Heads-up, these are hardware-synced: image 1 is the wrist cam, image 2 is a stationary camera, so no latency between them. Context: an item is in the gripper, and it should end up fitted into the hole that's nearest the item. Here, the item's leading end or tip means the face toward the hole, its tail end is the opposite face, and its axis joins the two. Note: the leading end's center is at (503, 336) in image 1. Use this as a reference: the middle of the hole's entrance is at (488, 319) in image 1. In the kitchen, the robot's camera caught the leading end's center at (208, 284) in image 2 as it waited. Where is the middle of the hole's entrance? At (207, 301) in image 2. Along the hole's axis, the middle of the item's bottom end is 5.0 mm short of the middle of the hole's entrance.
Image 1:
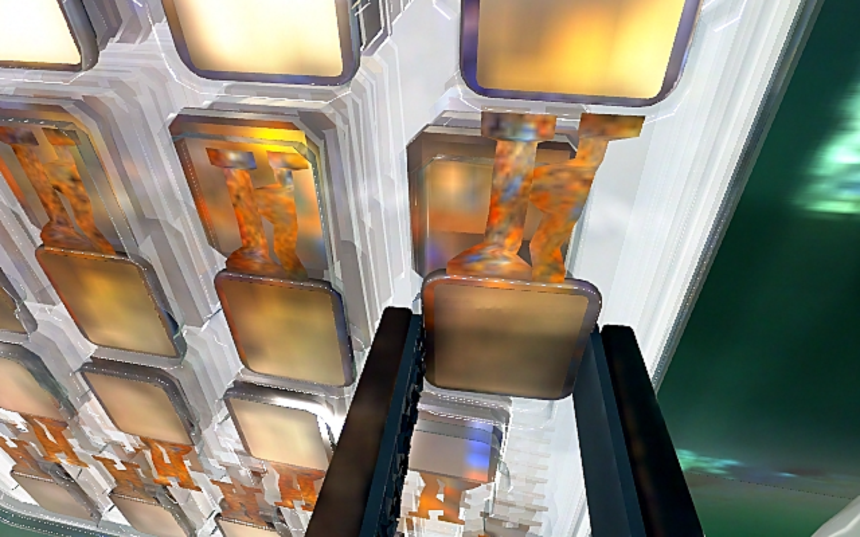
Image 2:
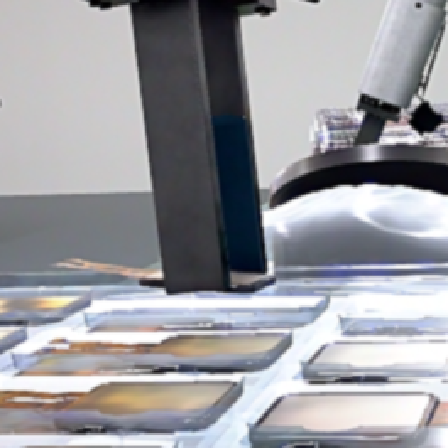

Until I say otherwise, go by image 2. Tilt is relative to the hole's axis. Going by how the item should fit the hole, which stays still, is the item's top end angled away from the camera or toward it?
The top end is angled 2.3 degrees away from the camera.

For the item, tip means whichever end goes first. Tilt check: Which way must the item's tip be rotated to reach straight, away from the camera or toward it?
The tip must be rotated 2.3° away from the camera.

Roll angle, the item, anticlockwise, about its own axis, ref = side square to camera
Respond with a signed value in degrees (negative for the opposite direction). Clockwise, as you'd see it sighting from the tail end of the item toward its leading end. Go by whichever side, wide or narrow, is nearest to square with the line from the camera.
-17.3

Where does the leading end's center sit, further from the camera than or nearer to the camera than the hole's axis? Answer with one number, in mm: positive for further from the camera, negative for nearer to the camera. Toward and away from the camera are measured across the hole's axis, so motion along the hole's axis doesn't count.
4

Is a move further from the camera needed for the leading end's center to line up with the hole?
No

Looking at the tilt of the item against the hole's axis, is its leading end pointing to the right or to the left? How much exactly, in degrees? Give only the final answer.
Left, 5.6°

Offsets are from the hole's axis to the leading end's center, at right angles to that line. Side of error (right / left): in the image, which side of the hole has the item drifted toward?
Right
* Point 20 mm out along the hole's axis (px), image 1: (477, 391)
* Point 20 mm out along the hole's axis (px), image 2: (203, 239)
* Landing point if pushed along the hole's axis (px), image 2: (209, 299)
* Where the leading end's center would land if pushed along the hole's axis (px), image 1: (505, 319)
